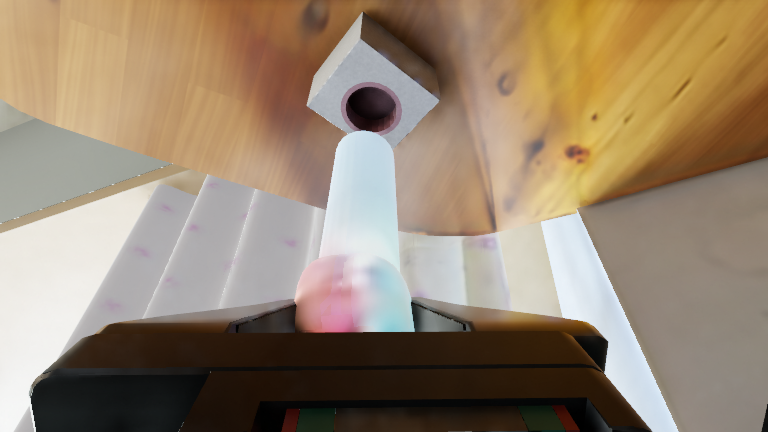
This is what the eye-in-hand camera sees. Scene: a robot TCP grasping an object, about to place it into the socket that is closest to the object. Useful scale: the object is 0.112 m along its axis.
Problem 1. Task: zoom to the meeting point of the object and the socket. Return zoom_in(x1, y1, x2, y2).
zoom_in(240, 0, 560, 320)
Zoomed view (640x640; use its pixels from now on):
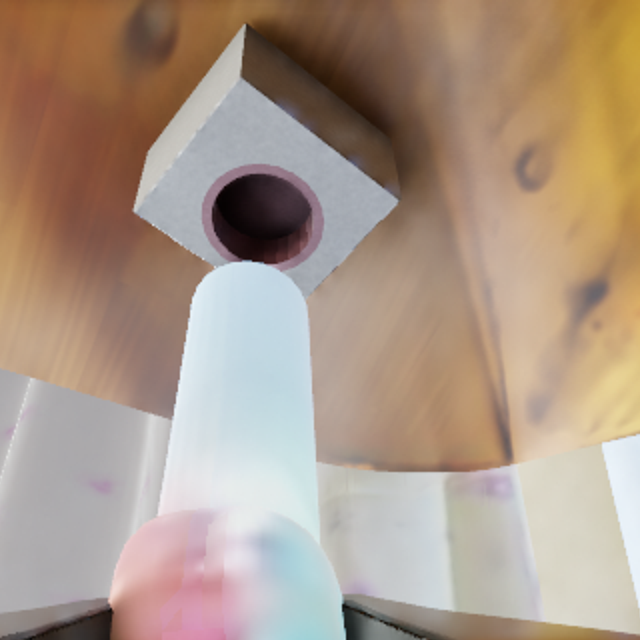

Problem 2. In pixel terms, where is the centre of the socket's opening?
[262, 220]

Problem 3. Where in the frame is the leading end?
[250, 312]

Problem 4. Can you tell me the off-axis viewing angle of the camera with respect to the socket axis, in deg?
28°

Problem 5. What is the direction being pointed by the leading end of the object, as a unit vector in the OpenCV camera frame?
[0.00, -0.55, 0.83]

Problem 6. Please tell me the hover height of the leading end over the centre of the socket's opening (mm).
51 mm

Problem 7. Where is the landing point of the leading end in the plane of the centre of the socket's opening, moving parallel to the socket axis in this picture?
[256, 198]

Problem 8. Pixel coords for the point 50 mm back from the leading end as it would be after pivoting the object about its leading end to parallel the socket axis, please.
[241, 474]

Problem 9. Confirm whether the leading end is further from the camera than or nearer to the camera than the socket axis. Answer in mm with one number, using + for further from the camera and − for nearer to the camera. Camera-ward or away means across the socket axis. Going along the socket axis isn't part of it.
-6

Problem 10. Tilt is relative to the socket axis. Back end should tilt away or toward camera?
away

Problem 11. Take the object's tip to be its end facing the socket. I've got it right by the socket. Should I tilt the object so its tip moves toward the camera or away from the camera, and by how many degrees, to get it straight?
Tip toward the camera, 6°

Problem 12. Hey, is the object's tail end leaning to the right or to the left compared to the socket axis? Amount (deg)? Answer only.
0°
